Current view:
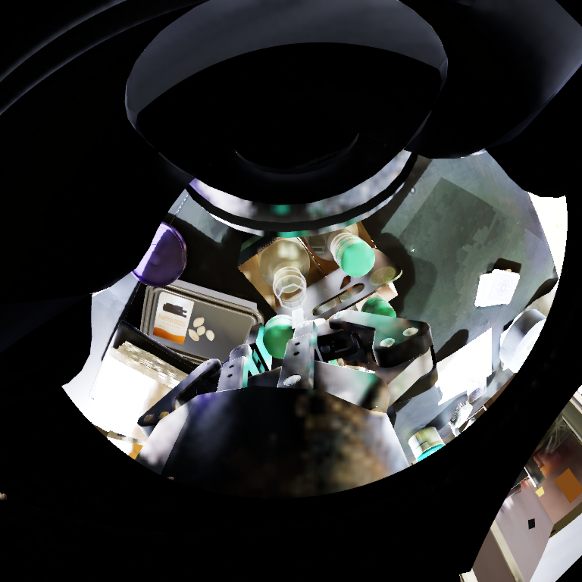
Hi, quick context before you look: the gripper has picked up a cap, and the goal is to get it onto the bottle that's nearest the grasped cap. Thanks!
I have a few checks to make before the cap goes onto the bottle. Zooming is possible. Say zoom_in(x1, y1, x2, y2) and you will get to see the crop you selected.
zoom_in(220, 260, 350, 390)
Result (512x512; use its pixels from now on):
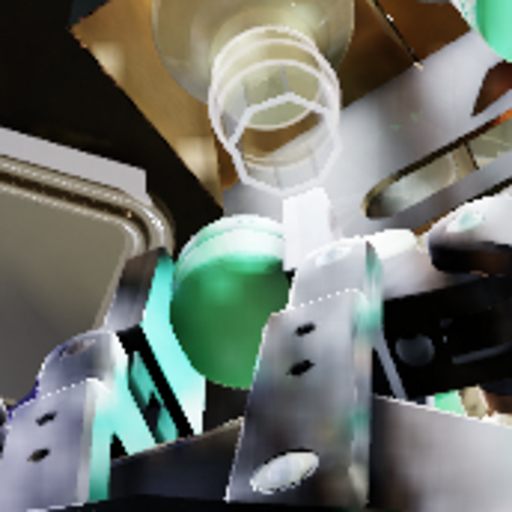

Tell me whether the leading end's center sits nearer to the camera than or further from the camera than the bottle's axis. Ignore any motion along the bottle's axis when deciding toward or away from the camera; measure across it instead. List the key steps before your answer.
Leading end at (245,280), bottle at (285,146)
Gap along the axis ≈ 12.1 mm
Pushed straight on, it lands at (240,244)
Its miss has a component of 88.0 px further from the camera
Scale that way ≈ 4.72 px/mm
Offset = 88.0 / 4.72 = 18.6 mm
=> Further

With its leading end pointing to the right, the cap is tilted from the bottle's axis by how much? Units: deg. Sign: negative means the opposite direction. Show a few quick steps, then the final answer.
Leading end at (245,280)
10 mm back along its center line: (245,305)
If it were straight, that would be at (250,314)
The difference has a component of 3.1 px to the left
At about 5.91 px/mm, that's 3.1 / 5.91 = 0.5 mm
Its tail end leans asin(0.5 / 10) = 3° that way, so its leading end points to the right
=> 3

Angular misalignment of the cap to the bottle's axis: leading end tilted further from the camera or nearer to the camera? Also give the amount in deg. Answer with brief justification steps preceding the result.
Leading end at (245,280)
10 mm back along its center line: (245,305)
If it were straight, that would be at (250,314)
The difference has a component of 9.0 px nearer to the camera
At about 4.76 px/mm, that's 9.0 / 4.76 = 1.9 mm
Its tail end leans asin(1.9 / 10) = 11° that way, so its leading end points further from the camera
=> 11° further

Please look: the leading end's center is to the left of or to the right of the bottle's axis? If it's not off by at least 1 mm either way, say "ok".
Left

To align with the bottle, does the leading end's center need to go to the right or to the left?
Right
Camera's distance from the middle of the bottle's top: 19.0 cm
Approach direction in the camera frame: [-0.11, -0.43, 0.89]
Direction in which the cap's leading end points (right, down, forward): [-0.03, -0.27, 0.96]
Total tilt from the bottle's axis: 11°
